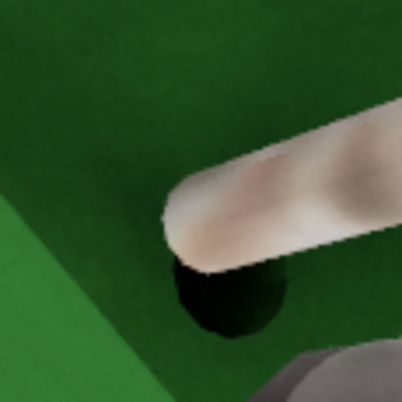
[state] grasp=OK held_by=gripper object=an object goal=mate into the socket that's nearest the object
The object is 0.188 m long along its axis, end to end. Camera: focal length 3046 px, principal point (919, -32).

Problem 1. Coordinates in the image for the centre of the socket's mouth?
(231, 274)
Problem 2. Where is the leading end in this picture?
(208, 222)
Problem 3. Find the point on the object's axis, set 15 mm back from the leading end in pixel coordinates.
(303, 193)
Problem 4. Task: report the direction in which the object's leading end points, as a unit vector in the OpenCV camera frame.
[-0.67, 0.22, 0.71]
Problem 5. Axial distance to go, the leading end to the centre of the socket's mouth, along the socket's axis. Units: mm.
6 mm
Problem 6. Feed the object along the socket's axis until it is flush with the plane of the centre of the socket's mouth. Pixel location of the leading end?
(175, 233)
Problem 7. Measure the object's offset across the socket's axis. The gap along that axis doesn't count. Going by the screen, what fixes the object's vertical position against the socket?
Bring it lower
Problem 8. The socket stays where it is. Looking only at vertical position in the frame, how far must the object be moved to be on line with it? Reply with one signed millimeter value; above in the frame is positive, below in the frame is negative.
-5 mm
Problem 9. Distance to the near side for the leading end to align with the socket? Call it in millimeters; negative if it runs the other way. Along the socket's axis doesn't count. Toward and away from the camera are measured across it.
-4
